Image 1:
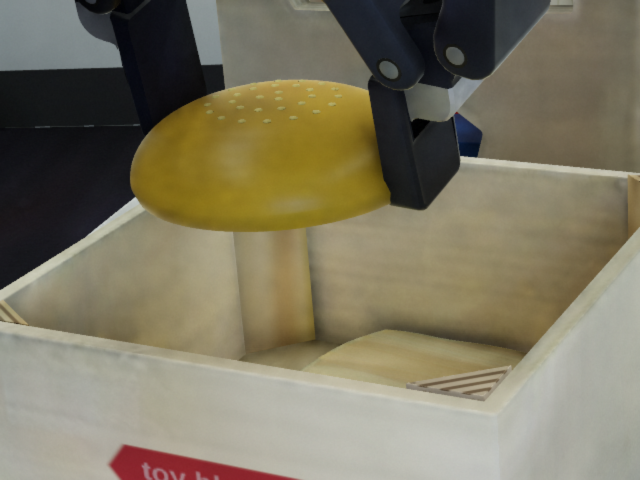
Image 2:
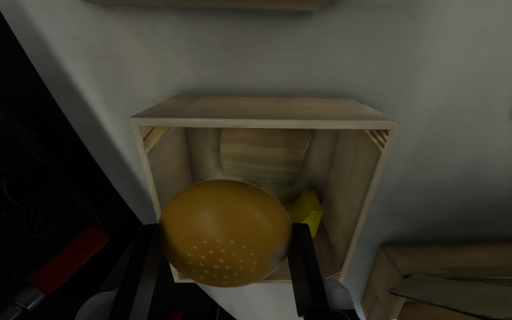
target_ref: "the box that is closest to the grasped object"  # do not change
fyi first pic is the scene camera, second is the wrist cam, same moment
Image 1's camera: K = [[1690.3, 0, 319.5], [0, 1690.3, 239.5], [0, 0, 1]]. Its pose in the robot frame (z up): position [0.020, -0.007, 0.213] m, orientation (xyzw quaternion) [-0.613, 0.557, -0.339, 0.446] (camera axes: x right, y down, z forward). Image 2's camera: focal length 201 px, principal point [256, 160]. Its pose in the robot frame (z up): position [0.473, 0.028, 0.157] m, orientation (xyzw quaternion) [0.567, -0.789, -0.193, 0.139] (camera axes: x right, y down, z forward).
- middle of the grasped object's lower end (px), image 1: [281, 181]
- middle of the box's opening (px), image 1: [345, 246]
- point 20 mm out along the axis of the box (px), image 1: [339, 166]
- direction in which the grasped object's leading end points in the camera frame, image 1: [0.09, 0.92, 0.37]
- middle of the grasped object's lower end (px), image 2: [227, 229]
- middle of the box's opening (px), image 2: [261, 221]
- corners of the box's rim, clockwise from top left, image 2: [138, 125], [389, 129], [338, 281], [179, 279]
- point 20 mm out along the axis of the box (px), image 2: [262, 248]
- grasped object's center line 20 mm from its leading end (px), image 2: [222, 262]
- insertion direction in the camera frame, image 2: [0.00, -0.46, 0.89]
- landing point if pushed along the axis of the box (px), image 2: [230, 214]
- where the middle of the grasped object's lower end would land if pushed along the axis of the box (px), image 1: [285, 229]
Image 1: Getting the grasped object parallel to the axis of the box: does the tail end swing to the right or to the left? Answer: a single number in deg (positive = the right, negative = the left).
0
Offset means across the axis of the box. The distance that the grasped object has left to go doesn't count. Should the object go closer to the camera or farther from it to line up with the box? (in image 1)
Closer
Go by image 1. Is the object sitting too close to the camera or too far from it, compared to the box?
Too far
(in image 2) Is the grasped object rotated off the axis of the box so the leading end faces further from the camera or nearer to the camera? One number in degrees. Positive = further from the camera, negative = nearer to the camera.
0
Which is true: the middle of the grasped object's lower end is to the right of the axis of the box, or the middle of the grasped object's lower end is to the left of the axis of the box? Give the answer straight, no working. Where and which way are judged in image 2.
left
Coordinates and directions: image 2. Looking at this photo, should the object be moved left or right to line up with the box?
It should be moved right.
